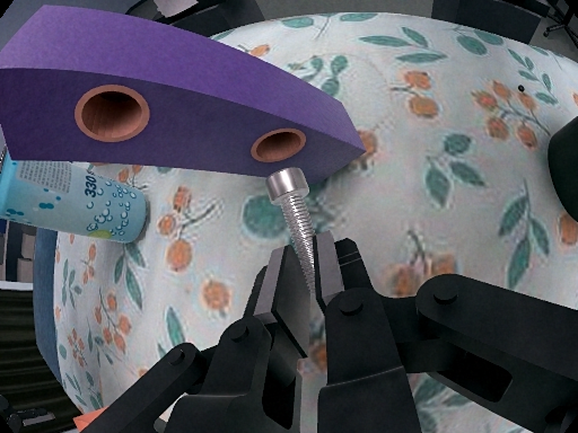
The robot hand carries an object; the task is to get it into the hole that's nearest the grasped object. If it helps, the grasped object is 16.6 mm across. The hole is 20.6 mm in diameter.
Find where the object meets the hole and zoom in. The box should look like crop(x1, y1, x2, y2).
crop(150, 70, 360, 280)
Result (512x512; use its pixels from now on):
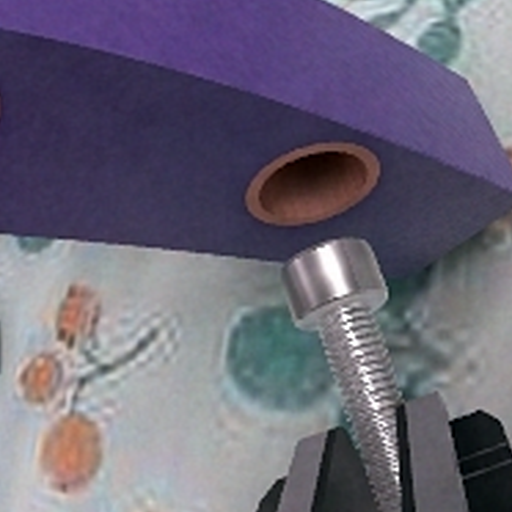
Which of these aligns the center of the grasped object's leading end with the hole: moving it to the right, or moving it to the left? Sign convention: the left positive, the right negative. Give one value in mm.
-2
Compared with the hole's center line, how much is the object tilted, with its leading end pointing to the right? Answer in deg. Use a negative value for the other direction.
-1
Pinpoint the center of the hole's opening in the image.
(313, 187)
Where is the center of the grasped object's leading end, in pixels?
(324, 259)
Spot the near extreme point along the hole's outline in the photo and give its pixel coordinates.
(304, 155)
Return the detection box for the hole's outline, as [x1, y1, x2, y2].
[258, 151, 367, 218]
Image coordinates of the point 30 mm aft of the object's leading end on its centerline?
(380, 423)
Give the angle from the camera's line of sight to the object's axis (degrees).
69 deg
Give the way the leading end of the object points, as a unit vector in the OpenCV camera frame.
[-0.31, -0.93, 0.21]
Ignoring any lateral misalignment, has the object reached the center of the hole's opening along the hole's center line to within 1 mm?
No
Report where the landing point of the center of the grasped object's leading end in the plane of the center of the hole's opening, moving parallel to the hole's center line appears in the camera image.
(303, 192)
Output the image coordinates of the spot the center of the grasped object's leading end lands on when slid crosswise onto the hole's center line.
(335, 253)
